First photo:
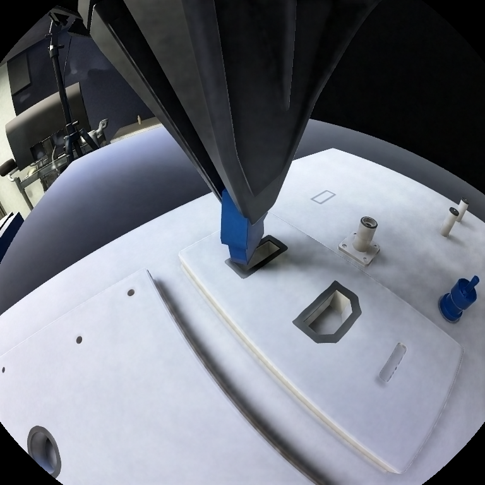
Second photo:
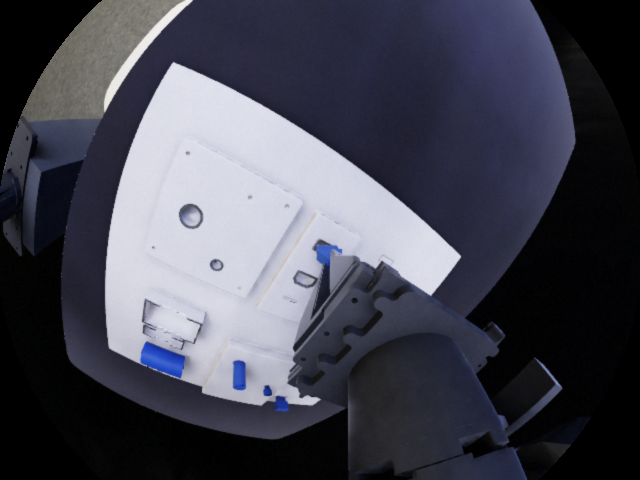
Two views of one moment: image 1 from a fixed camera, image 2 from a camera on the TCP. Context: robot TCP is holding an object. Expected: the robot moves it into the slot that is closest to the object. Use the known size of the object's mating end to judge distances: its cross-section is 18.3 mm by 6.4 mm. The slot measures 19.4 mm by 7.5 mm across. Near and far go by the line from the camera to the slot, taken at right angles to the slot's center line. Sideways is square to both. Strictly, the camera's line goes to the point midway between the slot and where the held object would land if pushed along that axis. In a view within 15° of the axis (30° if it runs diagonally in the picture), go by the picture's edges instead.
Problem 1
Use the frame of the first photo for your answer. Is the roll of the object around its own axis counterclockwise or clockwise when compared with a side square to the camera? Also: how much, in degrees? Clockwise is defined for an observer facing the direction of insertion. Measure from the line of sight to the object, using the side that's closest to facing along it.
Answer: 26 deg clockwise
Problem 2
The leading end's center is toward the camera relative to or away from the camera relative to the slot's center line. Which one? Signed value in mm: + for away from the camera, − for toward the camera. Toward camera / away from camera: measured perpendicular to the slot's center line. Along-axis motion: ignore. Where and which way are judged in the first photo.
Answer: +0.1
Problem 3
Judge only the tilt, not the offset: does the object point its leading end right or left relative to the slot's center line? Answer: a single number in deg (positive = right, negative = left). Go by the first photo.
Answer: +1
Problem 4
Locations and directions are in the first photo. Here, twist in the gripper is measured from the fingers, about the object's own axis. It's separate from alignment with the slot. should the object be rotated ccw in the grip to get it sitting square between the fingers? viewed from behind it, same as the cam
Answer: no
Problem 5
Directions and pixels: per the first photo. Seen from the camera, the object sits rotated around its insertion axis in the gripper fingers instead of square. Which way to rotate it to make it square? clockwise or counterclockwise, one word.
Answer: clockwise
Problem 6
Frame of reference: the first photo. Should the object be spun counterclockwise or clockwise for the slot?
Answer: Clockwise
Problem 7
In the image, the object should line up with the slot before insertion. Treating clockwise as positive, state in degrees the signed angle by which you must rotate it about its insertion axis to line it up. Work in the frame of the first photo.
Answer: +29°
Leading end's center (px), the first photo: [248, 246]
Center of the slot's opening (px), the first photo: [257, 254]
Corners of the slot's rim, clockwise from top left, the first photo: [232, 261], [268, 239], [281, 247], [244, 272]
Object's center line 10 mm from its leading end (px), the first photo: [246, 226]
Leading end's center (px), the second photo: [326, 248]
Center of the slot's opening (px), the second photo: [326, 249]
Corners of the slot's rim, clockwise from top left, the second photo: [319, 241], [336, 250], [332, 256], [314, 248]
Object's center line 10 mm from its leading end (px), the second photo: [329, 254]
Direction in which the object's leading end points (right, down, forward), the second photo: [-0.21, -0.41, 0.89]
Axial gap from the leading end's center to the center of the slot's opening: 4.7 mm
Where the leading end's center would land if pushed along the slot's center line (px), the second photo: [325, 246]
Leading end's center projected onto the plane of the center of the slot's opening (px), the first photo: [249, 254]
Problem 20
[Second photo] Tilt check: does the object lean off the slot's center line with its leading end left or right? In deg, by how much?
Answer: 0 deg
